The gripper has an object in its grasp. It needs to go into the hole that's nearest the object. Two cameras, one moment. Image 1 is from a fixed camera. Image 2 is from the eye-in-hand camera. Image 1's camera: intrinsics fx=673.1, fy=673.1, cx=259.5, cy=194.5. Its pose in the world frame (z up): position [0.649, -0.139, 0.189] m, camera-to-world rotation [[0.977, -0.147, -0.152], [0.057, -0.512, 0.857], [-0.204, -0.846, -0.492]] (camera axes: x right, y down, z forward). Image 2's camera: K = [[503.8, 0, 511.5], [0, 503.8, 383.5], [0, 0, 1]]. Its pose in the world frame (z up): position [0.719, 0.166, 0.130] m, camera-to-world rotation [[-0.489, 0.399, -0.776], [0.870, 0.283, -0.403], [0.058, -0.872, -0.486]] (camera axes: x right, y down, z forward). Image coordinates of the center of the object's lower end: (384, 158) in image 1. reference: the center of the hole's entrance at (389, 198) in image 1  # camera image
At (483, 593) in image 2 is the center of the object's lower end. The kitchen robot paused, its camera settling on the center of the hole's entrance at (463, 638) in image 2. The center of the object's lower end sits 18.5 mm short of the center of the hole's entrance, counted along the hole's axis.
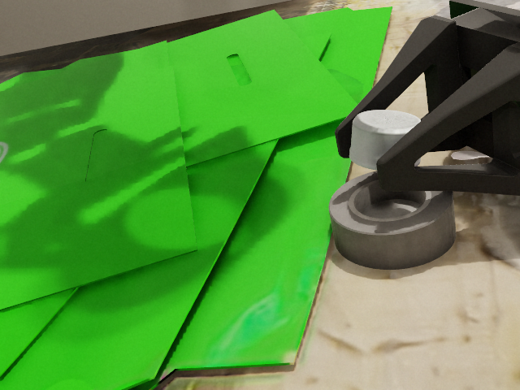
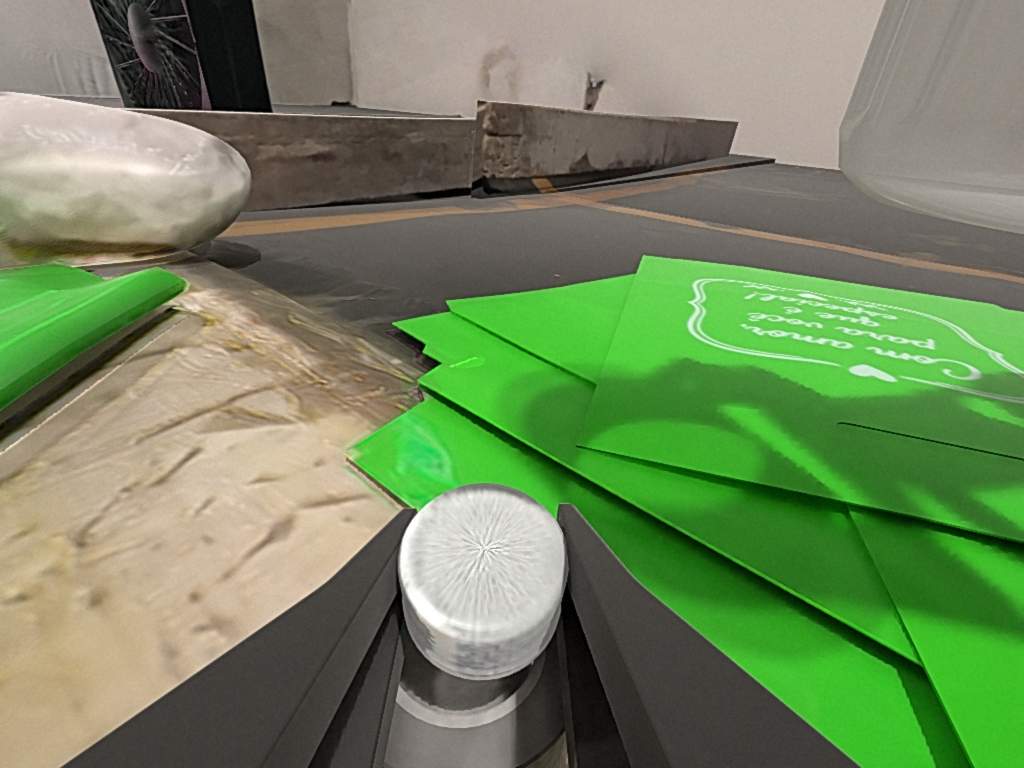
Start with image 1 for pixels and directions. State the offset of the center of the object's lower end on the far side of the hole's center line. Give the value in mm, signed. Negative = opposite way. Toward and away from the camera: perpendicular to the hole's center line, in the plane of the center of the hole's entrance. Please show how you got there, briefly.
Image 1: leading end at (384, 158), hole at (389, 198)
Image 2: leading end at (483, 593), hole at (463, 638)
Let g be the gap along the axis, d the offset away from image 1's camera, and s the offset to the right in image 1
s ≈ 0.2 mm
In image 1 it looks 18.2 mm out along the axis: 0.85 g + 0.53 d = 18.2
In image 2 it looks 8.0 mm out along the axis: 0.56 g - 0.48 d - 0.67 s = 8.0
Solving: g = 18.5 mm, d = 4.7 mm
Answer: 4.7
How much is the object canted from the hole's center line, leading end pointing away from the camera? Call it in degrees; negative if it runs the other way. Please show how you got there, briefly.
If it were straight, the object would be seen about 62° from end-on
It's seen about 69° from end-on
Its top leans 69 - 62 = 7° away from the camera, so its leading end points towards the camera
Answer: -7
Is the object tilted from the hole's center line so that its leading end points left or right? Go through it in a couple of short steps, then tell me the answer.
Leading end at (384, 158)
10 mm back along its center line: (386, 136)
If it were straight, that would be at (382, 138)
The difference has a component of 4.7 px right
At about 2.31 px/mm, that's 4.7 / 2.31 = 2.0 mm
Its top leans asin(2.0 / 10) = 12° that way, so its leading end points left
Answer: Left
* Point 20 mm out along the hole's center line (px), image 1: (384, 160)
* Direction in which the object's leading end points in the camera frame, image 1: [-0.01, 0.91, 0.42]
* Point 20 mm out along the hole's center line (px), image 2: (464, 577)
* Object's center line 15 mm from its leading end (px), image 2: (484, 556)
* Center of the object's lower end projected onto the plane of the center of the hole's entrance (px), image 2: (480, 650)
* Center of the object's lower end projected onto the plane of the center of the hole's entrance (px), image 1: (389, 193)
